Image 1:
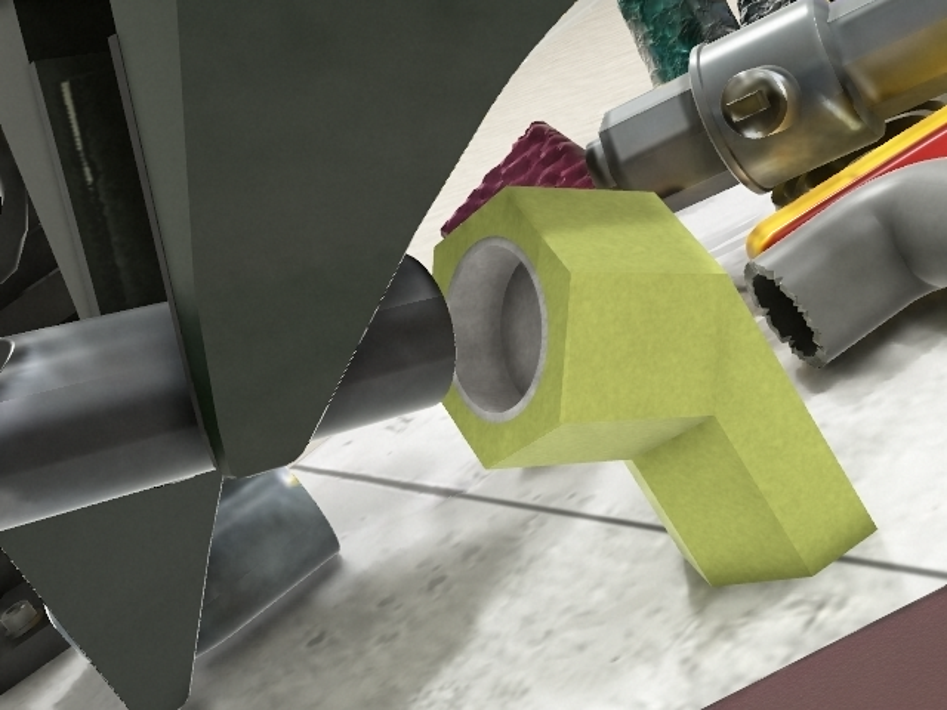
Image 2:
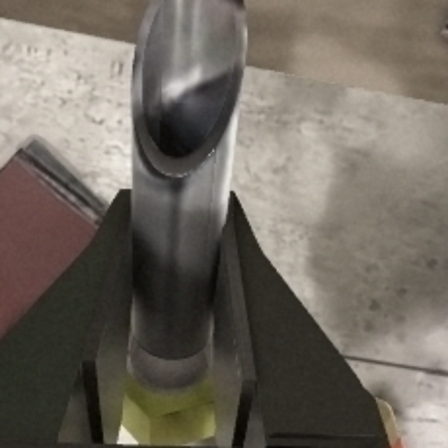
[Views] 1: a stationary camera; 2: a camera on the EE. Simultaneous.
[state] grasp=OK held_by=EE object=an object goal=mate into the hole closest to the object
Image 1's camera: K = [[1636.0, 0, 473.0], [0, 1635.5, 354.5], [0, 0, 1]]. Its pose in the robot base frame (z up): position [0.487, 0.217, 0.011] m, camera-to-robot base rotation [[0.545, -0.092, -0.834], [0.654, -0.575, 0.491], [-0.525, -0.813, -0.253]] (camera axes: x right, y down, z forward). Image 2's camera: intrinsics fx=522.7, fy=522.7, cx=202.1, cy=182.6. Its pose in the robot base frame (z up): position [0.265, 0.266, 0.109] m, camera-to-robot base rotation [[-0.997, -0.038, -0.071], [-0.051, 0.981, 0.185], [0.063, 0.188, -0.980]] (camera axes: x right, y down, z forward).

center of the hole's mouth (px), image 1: [493, 329]
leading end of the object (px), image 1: [410, 330]
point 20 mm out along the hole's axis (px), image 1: [390, 331]
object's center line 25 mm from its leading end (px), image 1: [276, 364]
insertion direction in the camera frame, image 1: [0.84, -0.02, 0.55]
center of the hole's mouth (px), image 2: [170, 350]
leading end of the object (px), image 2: [172, 326]
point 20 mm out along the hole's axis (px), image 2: [172, 320]
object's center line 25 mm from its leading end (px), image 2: [176, 269]
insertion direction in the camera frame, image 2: [-0.08, 0.71, 0.70]
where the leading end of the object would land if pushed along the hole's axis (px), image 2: [170, 350]
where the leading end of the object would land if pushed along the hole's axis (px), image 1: [492, 329]

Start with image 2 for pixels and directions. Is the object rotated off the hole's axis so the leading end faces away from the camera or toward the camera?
toward

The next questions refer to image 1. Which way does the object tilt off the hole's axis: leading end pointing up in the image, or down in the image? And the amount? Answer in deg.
11° up
